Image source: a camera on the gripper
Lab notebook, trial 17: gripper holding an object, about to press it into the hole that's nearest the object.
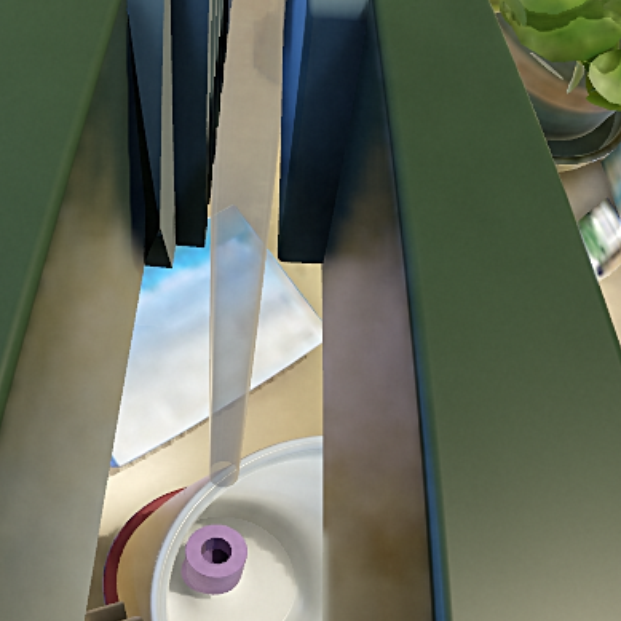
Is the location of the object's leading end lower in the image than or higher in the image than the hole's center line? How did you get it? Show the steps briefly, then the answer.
Leading end at [223, 474], hole at [216, 550]
Gap along the axis ≈ 77.2 mm
Pushed straight in, it lands at [216, 540]
Its miss has a component of 10.1 px up in the image
Scale that way ≈ 2.73 px/mm
Offset = 10.1 / 2.73 = 3.7 mm
Answer: Higher

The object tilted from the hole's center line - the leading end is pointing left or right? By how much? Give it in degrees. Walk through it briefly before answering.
Leading end at [223, 474]
50 mm back along its center line: [228, 410]
If it were straight, that would be at [230, 399]
The difference has a component of 2.7 px left
At about 5.28 px/mm, that's 2.7 / 5.28 = 0.5 mm
Its back end leans asin(0.5 / 50) = 1° that way, so its leading end points right
Answer: 1° right

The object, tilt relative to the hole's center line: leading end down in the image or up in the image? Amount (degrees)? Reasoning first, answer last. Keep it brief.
Leading end at [223, 474]
50 mm back along its center line: [228, 410]
If it were straight, that would be at [230, 399]
The difference has a component of 11.1 px down in the image
At about 4.49 px/mm, that's 11.1 / 4.49 = 2.5 mm
Its back end leans asin(2.5 / 50) = 3° that way, so its leading end points up in the image
Answer: 3° up
